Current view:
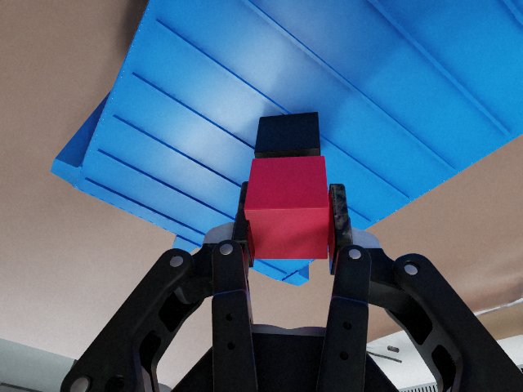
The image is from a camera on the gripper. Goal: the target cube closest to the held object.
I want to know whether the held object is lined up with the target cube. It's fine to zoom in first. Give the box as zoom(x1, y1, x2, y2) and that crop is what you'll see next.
zoom(180, 90, 350, 260)
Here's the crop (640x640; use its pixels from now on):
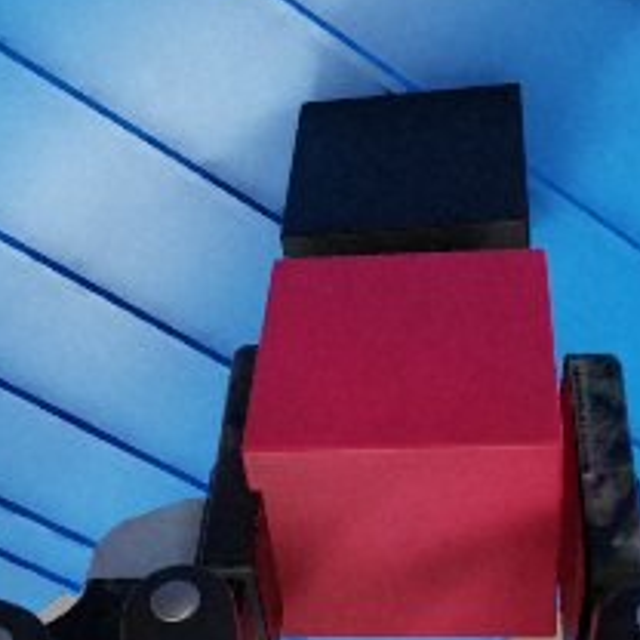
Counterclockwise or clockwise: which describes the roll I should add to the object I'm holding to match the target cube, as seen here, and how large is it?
Counterclockwise, 2°.
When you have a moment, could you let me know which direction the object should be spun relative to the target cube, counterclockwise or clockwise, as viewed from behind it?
Counterclockwise
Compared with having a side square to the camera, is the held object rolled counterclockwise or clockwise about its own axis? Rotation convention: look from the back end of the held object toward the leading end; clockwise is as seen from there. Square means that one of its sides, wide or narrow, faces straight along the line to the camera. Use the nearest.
Counterclockwise
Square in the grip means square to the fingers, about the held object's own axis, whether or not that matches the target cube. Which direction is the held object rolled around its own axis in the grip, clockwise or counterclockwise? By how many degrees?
Counterclockwise, 1°
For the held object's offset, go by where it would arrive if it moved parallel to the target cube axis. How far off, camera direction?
6.0 mm too close to the camera.
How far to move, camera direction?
6.0 mm away from the camera.
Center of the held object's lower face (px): (415, 354)
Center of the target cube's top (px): (414, 321)
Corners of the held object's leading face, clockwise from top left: (272, 257), (546, 246), (542, 441), (304, 446)
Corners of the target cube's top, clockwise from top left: (277, 236), (530, 216), (537, 398), (315, 409)
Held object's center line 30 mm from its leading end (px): (409, 518)
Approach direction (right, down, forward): [0.08, -0.71, 0.70]
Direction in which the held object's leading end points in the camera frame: [0.08, -0.69, 0.72]
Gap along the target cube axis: 13.5 mm
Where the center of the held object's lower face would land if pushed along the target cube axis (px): (417, 290)
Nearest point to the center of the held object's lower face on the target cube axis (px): (412, 385)
